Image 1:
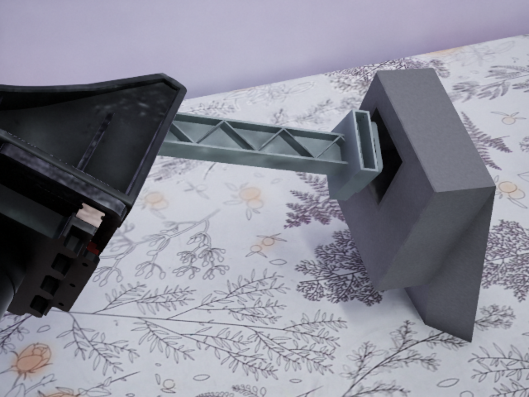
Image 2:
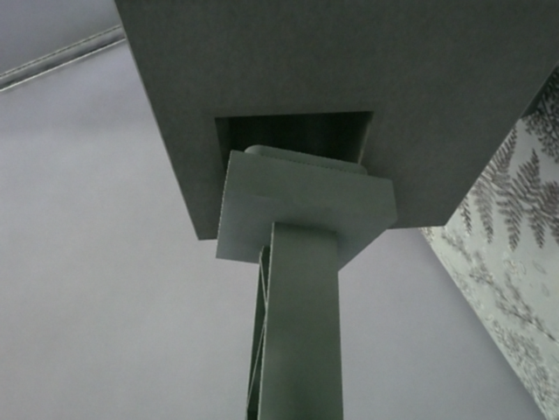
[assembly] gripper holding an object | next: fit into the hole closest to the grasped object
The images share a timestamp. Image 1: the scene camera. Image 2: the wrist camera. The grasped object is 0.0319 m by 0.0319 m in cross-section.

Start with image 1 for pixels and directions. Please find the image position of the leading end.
(366, 157)

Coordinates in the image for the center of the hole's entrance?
(377, 156)

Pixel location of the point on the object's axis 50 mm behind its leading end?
(270, 145)

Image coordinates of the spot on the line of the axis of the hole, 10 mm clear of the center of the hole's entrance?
(358, 158)

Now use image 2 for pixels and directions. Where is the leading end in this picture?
(294, 189)

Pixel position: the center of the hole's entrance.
(292, 171)

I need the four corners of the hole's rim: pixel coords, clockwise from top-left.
(214, 117), (374, 110), (347, 210), (232, 216)

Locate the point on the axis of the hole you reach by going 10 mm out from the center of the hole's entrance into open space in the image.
(296, 202)

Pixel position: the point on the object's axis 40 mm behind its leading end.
(286, 377)

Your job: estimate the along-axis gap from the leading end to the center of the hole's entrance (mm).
5.8 mm

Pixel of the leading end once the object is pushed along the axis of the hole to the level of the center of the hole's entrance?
(292, 171)

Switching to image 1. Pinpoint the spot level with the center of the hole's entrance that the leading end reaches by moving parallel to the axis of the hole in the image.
(377, 156)

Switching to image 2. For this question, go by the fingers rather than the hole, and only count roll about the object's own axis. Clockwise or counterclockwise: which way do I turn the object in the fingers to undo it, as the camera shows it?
counterclockwise

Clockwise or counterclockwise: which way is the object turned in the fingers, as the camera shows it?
clockwise

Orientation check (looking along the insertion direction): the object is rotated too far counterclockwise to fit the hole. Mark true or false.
False

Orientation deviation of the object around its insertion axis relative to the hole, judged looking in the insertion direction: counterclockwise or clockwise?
clockwise

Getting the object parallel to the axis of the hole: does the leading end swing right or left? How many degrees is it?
left, 8°

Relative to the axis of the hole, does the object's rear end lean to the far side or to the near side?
far side

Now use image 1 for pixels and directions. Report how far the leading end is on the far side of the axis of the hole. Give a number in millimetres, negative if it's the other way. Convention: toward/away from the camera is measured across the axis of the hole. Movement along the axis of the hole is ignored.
-0.1

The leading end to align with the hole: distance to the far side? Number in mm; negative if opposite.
0.1

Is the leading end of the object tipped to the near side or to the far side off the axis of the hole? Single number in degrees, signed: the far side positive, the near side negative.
1
